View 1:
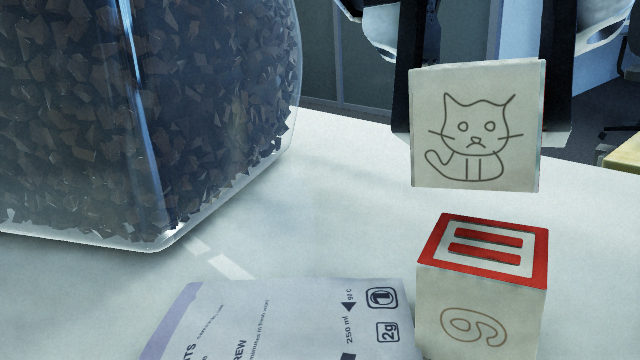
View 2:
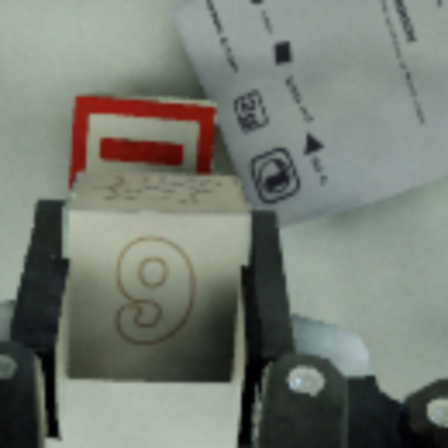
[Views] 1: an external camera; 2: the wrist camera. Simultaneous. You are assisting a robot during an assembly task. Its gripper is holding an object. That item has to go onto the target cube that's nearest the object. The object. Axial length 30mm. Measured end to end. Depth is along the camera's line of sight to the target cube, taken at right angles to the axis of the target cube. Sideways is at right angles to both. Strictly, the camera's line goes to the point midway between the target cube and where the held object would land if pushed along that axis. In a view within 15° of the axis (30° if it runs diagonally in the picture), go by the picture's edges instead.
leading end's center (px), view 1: (477, 174)
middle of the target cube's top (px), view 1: (485, 243)
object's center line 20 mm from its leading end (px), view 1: (478, 101)
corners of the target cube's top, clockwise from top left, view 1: (441, 211), (549, 227), (548, 289), (414, 261)
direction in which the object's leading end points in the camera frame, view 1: [0.08, 0.96, 0.27]
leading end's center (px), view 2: (155, 248)
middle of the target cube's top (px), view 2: (139, 172)
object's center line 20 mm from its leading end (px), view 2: (155, 280)
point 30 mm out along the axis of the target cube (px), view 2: (125, 191)
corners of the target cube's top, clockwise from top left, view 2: (73, 94), (217, 105), (206, 250), (64, 238)
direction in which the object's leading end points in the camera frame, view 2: [-0.05, -0.13, 0.99]
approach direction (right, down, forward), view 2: [0.01, -0.04, 1.00]
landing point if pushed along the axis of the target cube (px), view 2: (159, 235)
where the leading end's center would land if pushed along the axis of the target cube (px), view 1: (473, 219)
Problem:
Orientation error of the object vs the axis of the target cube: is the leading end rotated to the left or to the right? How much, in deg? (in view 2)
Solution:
4 deg left
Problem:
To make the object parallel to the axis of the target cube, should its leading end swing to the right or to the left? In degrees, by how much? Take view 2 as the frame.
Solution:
4 deg right
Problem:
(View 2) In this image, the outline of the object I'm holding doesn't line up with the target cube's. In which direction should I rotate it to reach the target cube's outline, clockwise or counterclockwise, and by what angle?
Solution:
Clockwise, 2°.
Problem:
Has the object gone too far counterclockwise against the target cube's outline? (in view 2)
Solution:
Yes
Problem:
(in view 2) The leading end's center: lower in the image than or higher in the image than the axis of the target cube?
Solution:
lower
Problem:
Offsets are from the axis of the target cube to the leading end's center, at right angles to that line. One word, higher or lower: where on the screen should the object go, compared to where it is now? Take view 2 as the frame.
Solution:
higher
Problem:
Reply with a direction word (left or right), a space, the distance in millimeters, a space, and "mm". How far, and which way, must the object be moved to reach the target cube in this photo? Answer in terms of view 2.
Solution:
left 4 mm
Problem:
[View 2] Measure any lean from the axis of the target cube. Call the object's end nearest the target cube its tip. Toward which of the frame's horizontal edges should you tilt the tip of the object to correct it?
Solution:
Toward the bottom edge
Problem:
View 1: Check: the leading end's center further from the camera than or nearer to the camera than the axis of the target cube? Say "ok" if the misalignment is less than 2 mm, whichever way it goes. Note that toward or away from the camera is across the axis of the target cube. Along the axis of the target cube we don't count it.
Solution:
further
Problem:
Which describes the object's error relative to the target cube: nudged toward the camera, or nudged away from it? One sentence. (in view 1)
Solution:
It's nudged away from the camera.
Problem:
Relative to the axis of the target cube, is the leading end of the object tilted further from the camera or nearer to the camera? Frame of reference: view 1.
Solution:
nearer
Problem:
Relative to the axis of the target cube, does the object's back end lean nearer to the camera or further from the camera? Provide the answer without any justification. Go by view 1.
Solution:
further
